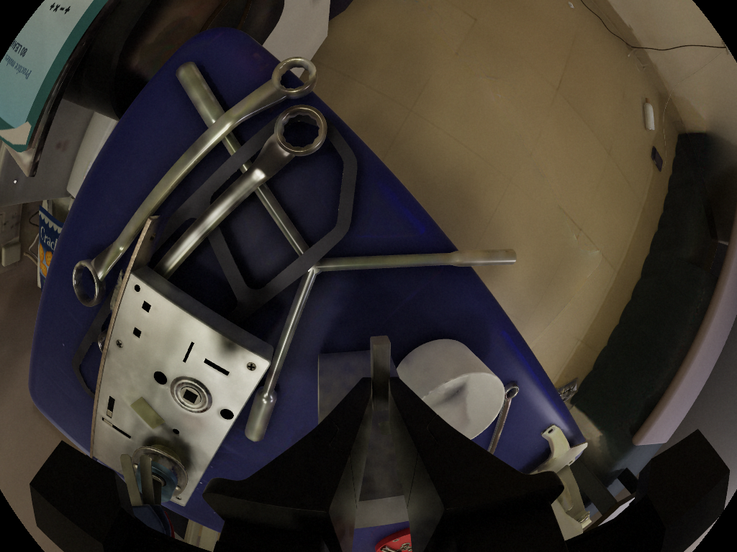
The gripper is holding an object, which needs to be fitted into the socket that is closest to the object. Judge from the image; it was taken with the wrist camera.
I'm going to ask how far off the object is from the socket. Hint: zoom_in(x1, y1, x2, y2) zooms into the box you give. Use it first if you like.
zoom_in(340, 320, 470, 450)
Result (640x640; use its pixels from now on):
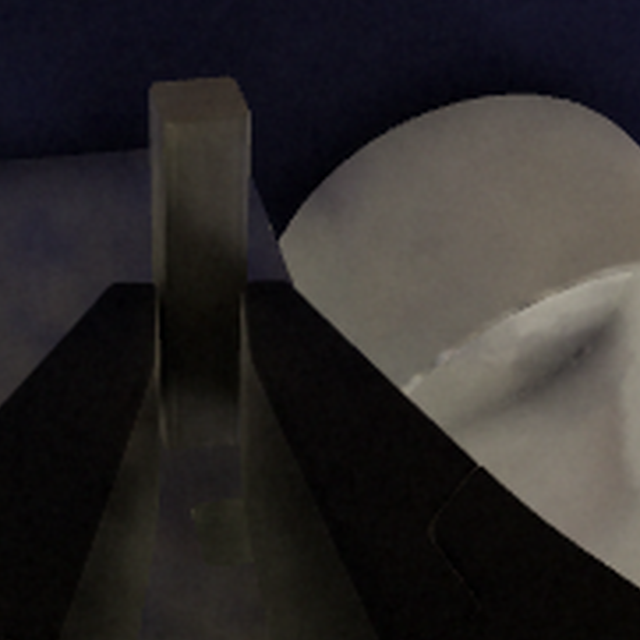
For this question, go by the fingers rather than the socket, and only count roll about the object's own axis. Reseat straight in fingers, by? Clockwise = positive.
+9.0°
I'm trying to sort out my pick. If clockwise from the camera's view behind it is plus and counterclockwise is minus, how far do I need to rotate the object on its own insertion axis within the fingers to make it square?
9.0°
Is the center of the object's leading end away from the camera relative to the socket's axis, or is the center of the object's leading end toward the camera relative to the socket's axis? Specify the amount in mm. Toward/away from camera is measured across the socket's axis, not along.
0 mm
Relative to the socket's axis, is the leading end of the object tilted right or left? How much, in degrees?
Right, 0.2°
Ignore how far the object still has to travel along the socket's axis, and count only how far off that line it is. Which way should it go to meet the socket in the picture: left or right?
Right
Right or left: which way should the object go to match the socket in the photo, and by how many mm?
Right, 4 mm
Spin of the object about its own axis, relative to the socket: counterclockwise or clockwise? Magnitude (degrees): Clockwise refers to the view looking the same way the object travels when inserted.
Clockwise, 0.1°
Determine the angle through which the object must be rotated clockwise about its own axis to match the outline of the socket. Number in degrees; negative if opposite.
-0.1
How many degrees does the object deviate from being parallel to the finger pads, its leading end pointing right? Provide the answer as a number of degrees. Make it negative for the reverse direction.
0.0
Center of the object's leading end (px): (198, 425)
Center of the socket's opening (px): (243, 529)
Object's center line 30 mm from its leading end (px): (199, 129)
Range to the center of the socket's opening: 14.1 cm
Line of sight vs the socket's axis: 42.6°
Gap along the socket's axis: 14 mm
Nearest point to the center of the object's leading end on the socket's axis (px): (247, 426)
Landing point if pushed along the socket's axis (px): (197, 528)
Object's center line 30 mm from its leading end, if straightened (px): (200, 143)
